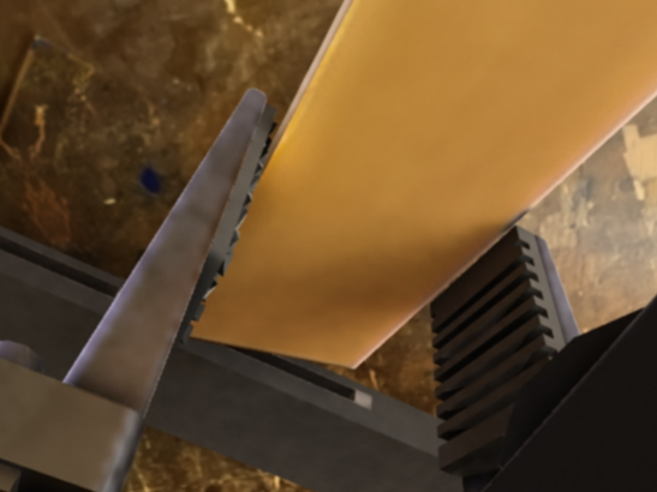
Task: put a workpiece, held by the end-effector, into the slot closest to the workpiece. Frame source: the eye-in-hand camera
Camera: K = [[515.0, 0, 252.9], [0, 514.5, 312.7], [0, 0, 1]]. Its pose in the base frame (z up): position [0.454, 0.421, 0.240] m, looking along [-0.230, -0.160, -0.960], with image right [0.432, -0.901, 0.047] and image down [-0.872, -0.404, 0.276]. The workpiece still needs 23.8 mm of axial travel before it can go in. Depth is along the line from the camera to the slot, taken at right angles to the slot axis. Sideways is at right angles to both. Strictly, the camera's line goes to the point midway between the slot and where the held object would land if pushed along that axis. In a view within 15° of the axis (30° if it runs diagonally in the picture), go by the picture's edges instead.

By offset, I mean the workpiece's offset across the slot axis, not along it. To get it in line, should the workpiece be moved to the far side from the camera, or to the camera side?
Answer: To the far side from the camera, 20.0 mm.
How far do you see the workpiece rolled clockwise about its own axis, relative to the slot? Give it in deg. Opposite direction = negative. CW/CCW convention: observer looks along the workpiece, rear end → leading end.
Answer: -15.4
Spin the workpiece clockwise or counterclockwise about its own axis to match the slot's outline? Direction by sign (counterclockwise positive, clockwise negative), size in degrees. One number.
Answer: -15.4
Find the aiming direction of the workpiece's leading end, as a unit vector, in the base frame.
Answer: [-0.83, 0.01, -0.56]
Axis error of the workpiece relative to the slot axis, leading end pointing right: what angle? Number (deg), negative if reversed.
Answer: -0.6
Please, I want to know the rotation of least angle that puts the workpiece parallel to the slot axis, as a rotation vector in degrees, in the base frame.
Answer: [0, 0, 0]
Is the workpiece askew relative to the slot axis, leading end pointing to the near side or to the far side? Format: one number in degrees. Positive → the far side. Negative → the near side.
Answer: 0.2
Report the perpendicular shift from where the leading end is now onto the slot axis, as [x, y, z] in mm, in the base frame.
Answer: [9.1, -12.9, -13.7]
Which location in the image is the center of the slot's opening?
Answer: [285, 366]
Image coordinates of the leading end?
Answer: [270, 349]
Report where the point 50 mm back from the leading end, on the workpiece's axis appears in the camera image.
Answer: [390, 201]
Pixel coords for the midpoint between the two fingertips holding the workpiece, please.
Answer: [369, 217]
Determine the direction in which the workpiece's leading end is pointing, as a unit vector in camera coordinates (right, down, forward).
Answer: [-0.39, 0.57, 0.72]
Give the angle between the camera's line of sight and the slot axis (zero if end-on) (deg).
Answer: 41.4°
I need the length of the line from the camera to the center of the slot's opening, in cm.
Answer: 15.7 cm
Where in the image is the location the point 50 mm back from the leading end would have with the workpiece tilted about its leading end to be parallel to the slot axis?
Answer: [388, 199]
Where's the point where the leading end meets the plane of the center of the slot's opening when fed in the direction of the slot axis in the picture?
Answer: [235, 394]
